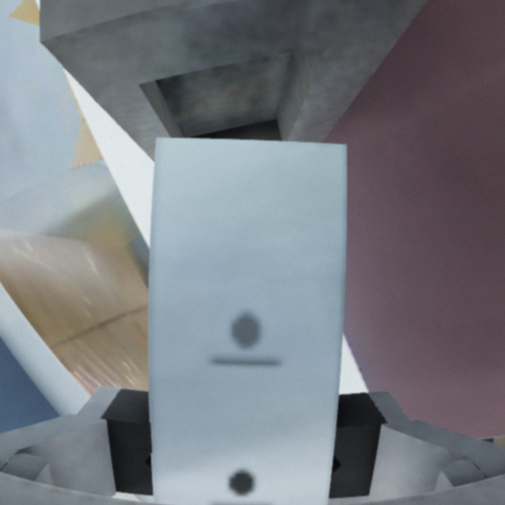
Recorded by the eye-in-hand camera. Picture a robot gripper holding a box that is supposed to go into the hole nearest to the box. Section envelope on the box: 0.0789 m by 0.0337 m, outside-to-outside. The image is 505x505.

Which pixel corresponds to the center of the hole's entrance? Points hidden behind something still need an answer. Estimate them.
x=236, y=126
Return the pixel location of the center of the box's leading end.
x=248, y=177
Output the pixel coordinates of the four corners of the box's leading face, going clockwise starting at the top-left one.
x=156, y=137, x=346, y=144, x=292, y=196, x=200, y=193
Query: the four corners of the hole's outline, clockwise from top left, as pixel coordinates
x=138, y=84, x=327, y=47, x=284, y=148, x=190, y=168
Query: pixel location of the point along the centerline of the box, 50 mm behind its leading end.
x=242, y=362
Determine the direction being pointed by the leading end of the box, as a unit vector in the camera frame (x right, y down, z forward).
[0.03, -0.99, 0.11]
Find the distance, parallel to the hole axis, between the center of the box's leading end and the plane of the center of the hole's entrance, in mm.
15 mm
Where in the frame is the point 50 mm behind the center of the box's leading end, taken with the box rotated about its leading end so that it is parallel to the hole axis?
x=289, y=357
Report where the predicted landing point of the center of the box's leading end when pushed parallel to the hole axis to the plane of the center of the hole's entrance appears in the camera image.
x=236, y=124
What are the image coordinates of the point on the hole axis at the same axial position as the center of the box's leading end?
x=248, y=178
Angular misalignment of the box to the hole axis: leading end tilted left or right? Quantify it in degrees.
Right, 14°
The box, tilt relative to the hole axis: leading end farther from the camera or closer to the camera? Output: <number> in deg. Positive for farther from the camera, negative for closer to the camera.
0
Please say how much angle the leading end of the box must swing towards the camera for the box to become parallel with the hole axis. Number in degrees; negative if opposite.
0
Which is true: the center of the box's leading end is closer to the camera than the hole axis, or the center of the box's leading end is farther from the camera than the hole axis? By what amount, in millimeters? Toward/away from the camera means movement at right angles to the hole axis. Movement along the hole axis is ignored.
Closer, 2 mm
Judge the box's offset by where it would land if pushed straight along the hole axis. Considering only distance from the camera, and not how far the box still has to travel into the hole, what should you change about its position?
Move it farther from the camera
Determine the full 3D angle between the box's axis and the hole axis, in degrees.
14°
